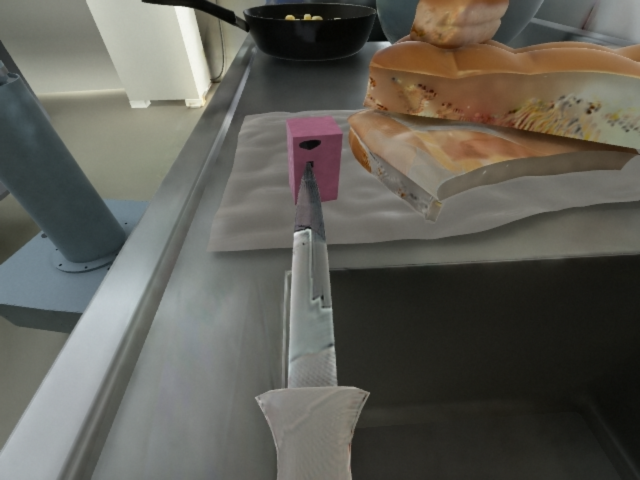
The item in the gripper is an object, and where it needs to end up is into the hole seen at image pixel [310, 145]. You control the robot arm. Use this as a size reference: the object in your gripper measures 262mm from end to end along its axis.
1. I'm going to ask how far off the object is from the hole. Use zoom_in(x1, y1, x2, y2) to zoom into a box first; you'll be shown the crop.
zoom_in(260, 120, 360, 220)
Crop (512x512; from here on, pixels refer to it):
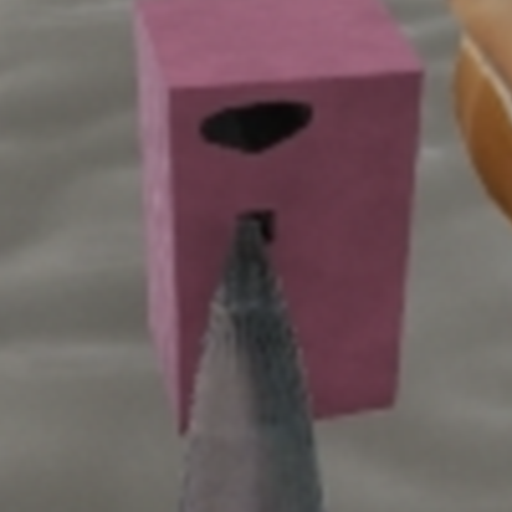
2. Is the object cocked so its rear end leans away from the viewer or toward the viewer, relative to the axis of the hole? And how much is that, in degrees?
3° away
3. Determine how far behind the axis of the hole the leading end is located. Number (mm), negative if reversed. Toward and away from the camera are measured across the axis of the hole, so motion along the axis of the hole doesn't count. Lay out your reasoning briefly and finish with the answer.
Leading end at (247, 222), hole at (256, 128)
Gap along the axis ≈ 18.5 mm
Pushed straight in, it lands at (221, 158)
Its miss has a component of 13.0 px away from the viewer
Scale that way ≈ 6.56 px/mm
Offset = 13.0 / 6.56 = 2.0 mm
Answer: 2.0
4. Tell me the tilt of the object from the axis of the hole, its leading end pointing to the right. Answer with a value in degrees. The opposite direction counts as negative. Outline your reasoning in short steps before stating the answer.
Leading end at (247, 222)
30 mm back along its center line: (250, 375)
If it were straight, that would be at (296, 348)
The difference has a component of 53.5 px to the left
At about 8.4 px/mm, that's 53.5 / 8.4 = 6.4 mm
Its rear end leans asin(6.4 / 30) = 12° that way, so its leading end points to the right
Answer: 12
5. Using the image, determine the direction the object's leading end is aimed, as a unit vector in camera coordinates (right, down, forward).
[-0.04, -0.78, 0.63]
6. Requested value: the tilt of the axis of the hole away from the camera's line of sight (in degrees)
28
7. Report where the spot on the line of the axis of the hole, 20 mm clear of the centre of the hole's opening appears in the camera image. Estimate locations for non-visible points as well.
(286, 197)
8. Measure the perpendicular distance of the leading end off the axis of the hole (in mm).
6.4
